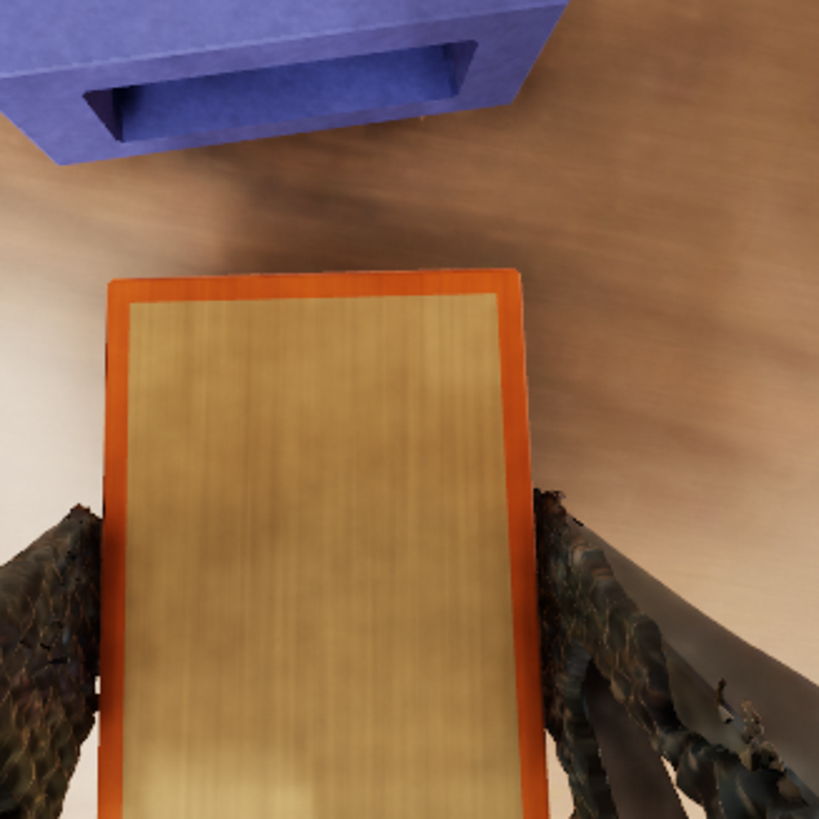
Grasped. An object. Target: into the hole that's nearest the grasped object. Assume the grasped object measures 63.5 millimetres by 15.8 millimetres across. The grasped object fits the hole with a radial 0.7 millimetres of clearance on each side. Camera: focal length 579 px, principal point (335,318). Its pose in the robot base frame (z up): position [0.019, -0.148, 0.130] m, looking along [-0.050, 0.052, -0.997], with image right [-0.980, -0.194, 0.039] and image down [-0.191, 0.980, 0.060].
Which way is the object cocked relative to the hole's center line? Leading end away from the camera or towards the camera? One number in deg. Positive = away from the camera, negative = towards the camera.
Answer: -4.2

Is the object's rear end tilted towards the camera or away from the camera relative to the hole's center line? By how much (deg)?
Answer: away, 4.2°

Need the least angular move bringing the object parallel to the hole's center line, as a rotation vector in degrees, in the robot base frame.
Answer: [5, 0, 7]

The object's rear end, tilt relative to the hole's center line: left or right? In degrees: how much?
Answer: left, 7.3°

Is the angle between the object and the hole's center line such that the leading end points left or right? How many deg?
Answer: right, 7.3°

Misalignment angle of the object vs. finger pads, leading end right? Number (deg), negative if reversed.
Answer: -0.6

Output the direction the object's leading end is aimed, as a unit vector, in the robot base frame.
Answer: [0.21, -0.97, -0.16]

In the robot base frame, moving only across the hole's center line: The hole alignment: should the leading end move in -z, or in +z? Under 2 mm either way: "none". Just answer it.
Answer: none

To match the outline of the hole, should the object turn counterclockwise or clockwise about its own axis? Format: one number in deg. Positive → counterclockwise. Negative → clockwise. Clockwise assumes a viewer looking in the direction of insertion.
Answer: -2.3
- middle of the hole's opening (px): (285,94)
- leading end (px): (314,280)
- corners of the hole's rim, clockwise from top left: (78,92), (480,38), (457,97), (118,143)
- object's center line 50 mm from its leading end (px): (320,596)
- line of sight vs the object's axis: 80.5°
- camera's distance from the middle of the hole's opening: 10.9 cm
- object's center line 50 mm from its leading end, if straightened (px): (362,600)
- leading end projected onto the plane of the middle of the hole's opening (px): (286,94)
